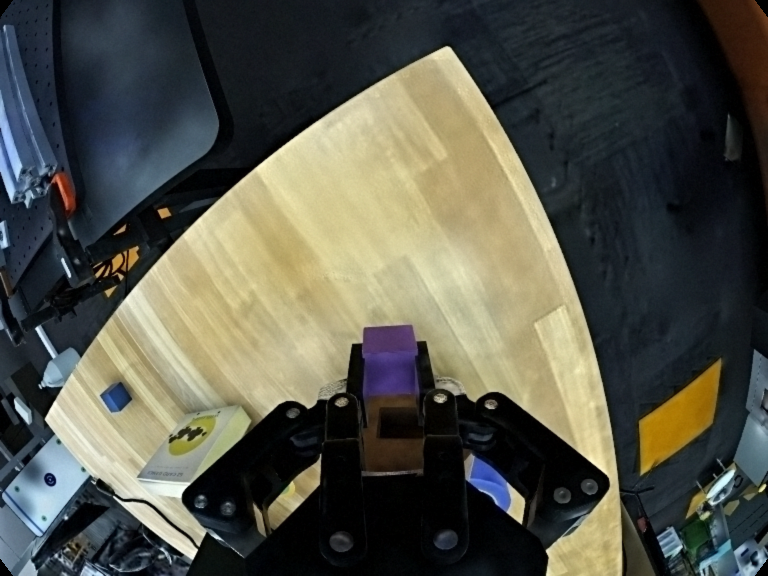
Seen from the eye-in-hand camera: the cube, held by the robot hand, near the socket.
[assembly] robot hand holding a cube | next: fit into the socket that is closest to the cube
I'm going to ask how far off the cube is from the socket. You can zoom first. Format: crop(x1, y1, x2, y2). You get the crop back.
crop(290, 290, 490, 490)
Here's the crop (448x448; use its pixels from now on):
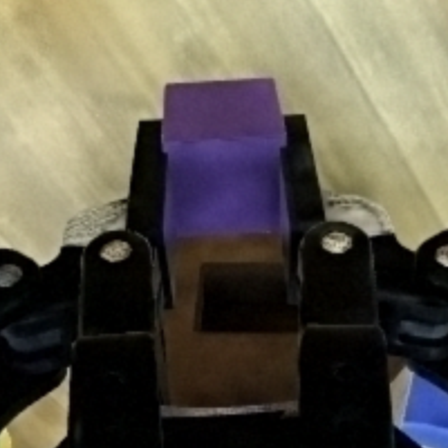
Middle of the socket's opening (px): (248, 296)
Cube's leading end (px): (226, 200)
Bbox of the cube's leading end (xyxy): [170, 165, 287, 238]
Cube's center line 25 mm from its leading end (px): (221, 109)
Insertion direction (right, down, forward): [0.05, 0.94, 0.34]
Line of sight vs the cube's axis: 52 degrees
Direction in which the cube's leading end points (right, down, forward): [0.05, 0.93, 0.37]
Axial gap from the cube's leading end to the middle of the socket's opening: 35.3 mm
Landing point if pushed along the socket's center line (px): (231, 307)
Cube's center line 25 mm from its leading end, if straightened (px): (222, 107)
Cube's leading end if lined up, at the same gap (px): (245, 189)
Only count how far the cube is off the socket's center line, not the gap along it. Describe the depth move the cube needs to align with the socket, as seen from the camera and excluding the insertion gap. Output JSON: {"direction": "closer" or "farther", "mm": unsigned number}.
{"direction": "farther", "mm": 4.1}
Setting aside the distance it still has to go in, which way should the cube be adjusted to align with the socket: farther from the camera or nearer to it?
Farther
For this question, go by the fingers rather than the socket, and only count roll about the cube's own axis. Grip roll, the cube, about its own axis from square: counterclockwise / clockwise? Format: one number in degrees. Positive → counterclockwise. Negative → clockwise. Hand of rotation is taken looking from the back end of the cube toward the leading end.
2
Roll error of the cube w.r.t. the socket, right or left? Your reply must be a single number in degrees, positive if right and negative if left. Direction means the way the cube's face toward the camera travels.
5
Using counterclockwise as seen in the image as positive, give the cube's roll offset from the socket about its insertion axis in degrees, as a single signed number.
5
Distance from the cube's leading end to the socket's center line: 6.2 mm
